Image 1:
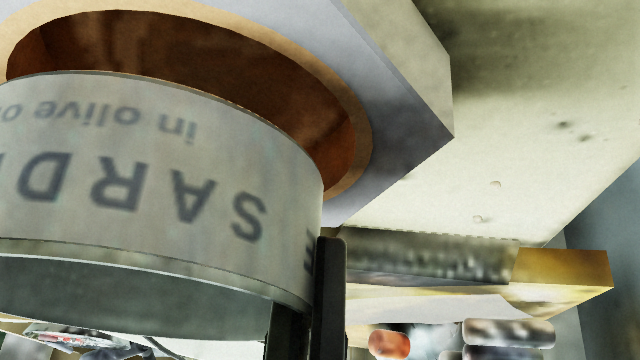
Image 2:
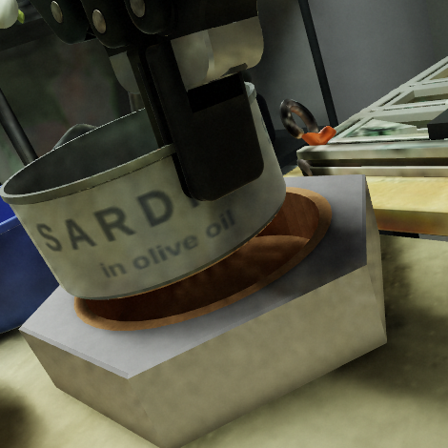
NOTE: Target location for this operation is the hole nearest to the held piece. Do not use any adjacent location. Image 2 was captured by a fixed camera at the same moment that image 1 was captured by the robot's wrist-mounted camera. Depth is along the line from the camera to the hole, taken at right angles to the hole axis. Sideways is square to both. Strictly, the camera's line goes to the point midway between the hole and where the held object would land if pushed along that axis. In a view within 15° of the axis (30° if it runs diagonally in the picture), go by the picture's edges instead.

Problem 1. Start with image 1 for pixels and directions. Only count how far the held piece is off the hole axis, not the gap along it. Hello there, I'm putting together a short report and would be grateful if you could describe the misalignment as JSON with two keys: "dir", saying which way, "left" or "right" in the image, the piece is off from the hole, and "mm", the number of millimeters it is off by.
{"dir": "left", "mm": 5}
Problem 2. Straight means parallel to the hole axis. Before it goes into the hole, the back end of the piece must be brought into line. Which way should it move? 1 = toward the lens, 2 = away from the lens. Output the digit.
1
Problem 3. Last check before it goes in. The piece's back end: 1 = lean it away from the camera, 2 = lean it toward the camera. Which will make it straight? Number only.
2
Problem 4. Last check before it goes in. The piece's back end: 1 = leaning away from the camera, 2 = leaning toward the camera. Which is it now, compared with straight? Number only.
1
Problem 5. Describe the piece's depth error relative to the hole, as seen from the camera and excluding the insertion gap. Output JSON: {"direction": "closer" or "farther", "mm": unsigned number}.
{"direction": "farther", "mm": 6}
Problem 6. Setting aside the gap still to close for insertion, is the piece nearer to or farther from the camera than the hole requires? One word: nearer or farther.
farther
